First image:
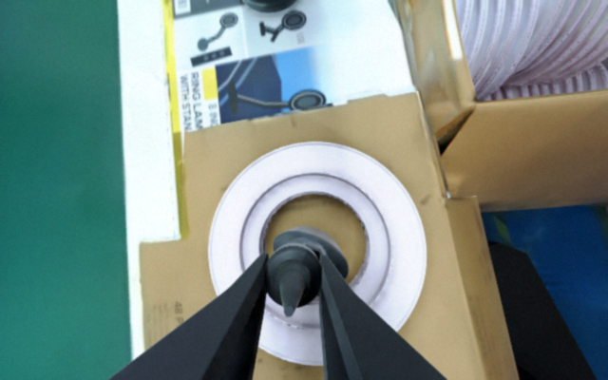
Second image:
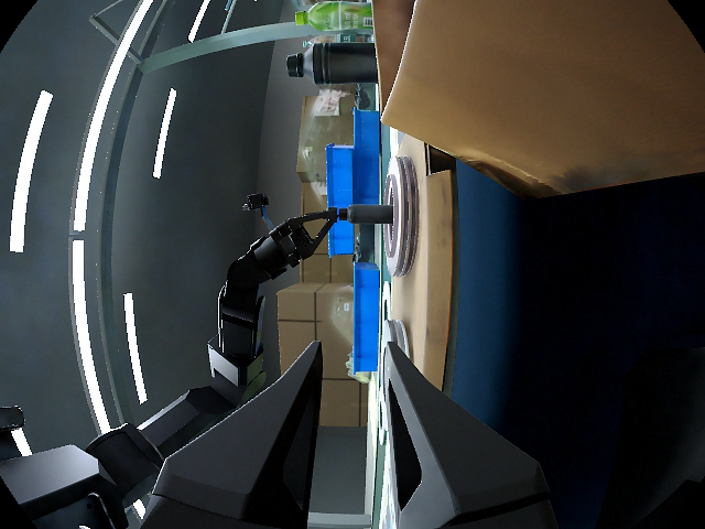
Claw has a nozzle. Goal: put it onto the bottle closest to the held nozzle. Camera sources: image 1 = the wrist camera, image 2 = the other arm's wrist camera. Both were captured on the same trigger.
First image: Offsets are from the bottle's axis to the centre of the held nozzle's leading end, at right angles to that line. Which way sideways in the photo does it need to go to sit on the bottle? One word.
right
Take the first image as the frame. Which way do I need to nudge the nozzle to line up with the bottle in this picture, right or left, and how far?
Right, 6.7 mm
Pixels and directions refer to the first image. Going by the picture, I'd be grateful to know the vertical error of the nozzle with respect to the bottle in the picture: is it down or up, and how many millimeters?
Down, 1.4 mm
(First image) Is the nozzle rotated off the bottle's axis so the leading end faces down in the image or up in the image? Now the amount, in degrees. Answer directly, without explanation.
2 degrees down
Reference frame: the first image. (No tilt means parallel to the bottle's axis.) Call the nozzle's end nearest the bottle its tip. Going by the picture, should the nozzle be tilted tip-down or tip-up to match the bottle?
tip-up
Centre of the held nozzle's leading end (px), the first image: (293, 269)
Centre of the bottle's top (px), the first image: (307, 265)
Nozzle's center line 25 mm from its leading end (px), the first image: (292, 283)
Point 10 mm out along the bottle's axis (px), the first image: (306, 270)
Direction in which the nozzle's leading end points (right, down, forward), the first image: [-0.02, 0.15, 0.99]
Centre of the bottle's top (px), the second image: (339, 213)
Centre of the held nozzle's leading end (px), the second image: (337, 214)
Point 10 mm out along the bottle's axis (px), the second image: (332, 214)
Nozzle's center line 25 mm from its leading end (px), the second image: (322, 214)
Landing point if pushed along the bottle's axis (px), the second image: (339, 214)
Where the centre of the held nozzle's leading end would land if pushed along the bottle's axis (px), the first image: (294, 267)
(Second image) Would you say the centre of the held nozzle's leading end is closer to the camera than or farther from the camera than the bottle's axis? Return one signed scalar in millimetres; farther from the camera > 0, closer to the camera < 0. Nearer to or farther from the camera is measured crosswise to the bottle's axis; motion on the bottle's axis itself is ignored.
6.7
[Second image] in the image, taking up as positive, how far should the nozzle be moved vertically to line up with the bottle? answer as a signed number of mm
+1.5 mm
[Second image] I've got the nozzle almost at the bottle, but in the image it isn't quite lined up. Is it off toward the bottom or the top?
bottom
